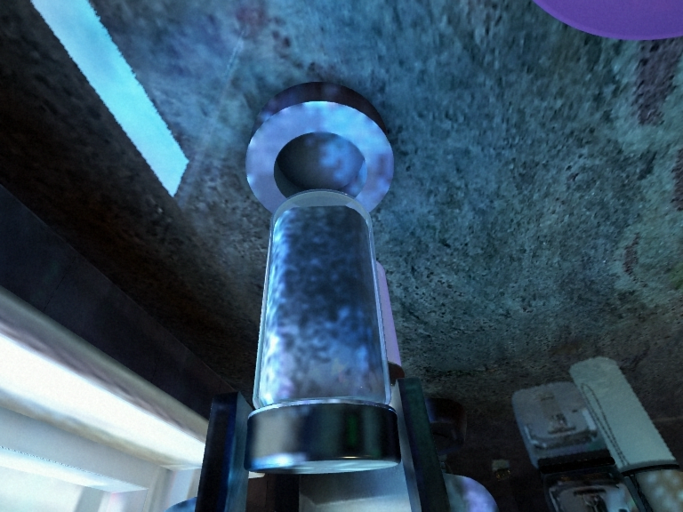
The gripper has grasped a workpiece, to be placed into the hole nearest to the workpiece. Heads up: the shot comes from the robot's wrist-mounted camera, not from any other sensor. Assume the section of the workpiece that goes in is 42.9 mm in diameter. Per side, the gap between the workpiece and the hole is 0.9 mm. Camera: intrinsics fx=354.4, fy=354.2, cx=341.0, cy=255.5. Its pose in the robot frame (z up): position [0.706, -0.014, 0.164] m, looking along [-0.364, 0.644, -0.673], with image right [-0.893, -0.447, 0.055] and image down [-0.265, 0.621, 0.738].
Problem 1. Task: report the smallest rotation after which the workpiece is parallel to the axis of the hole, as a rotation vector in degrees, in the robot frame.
[7, 3, 0]
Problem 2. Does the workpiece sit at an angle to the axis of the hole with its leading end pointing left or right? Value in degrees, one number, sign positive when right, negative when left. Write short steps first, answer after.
Leading end at (321, 221)
50 mm back along its center line: (322, 330)
If it were straight, that would be at (324, 321)
The difference has a component of 1.9 px left
At about 2.91 px/mm, that's 1.9 / 2.91 = 0.7 mm
Its rear end leans asin(0.7 / 50) = 1° that way, so its leading end points right
Final answer: 1
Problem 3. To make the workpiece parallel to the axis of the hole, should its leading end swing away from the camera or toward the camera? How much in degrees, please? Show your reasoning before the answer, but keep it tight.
Leading end at (321, 221)
50 mm back along its center line: (322, 330)
If it were straight, that would be at (324, 321)
The difference has a component of 10.1 px away from the camera
At about 1.54 px/mm, that's 10.1 / 1.54 = 6.6 mm
Its rear end leans asin(6.6 / 50) = 8° that way, so its leading end points toward the camera
Final answer: Away, 8°
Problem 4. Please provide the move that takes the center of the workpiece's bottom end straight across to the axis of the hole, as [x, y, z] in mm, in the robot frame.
[1.2, -3.0, 0.0]
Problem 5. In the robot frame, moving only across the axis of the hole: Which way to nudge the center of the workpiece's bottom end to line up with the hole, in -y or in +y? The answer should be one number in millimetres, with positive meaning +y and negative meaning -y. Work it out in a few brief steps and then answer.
Move right ≈ 0.2 mm, along [-0.90, -0.43, 0.00]
Move away from the camera ≈ -3.2 mm, along [-0.43, 0.90, 0.00]
y: 0.2 × -0.43 + -3.2 × 0.9 = -3.0 mm
Final answer: -3.0
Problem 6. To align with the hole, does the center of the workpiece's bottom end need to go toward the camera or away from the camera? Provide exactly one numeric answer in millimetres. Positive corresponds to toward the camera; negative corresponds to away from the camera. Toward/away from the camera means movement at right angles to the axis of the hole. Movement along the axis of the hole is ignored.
3.2
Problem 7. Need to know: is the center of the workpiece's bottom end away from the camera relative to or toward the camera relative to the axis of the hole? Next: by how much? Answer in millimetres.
Away, 3.2 mm
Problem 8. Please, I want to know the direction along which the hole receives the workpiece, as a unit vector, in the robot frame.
[0.00, 0.00, -1.00]
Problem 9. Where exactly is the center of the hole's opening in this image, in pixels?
(320, 175)
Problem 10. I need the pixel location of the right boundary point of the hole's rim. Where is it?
(367, 174)
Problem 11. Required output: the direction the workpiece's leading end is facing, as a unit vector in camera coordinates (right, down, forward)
[-0.04, -0.82, 0.57]
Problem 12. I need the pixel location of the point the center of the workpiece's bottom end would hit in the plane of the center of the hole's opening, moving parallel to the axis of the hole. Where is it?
(320, 180)
